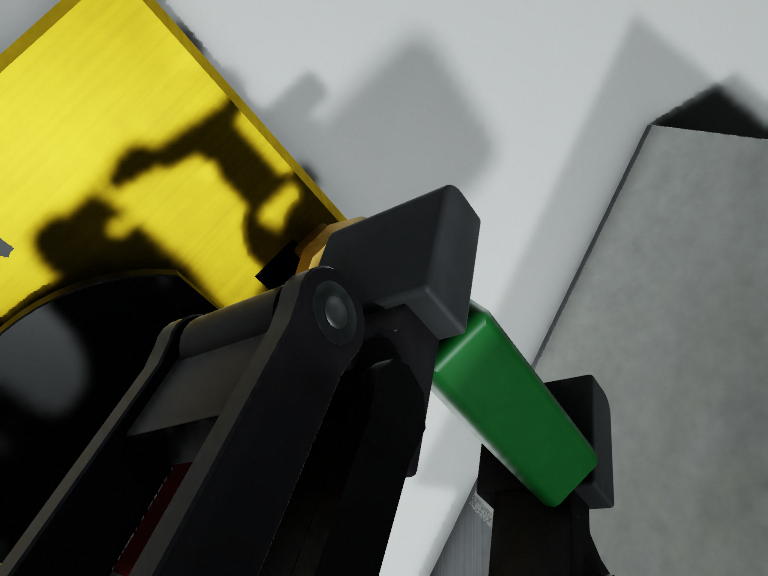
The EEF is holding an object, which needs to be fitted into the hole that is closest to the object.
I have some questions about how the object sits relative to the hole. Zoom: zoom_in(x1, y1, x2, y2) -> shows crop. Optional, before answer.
zoom_in(230, 170, 420, 360)
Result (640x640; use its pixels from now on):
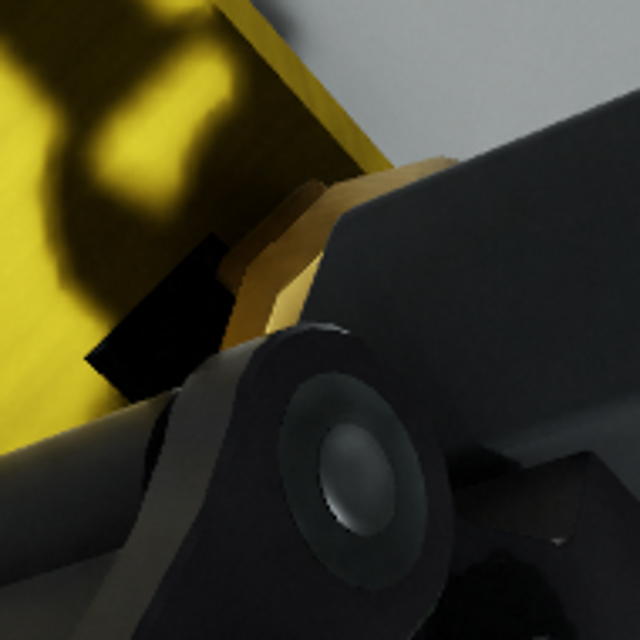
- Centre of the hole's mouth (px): [206, 352]
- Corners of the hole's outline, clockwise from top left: [94, 357], [211, 242], [312, 346], [201, 457]
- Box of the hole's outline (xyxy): [94, 242, 312, 457]
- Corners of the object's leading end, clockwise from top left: [209, 260], [298, 176], [371, 258], [285, 340]
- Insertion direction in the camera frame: [-0.43, -0.32, 0.84]
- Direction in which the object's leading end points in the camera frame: [-0.42, -0.33, 0.84]
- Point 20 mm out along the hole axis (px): [310, 456]
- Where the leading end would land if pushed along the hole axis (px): [286, 255]

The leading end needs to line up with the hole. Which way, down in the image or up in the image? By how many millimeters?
6.0 mm down

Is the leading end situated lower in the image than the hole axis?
No
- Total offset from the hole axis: 8.4 mm
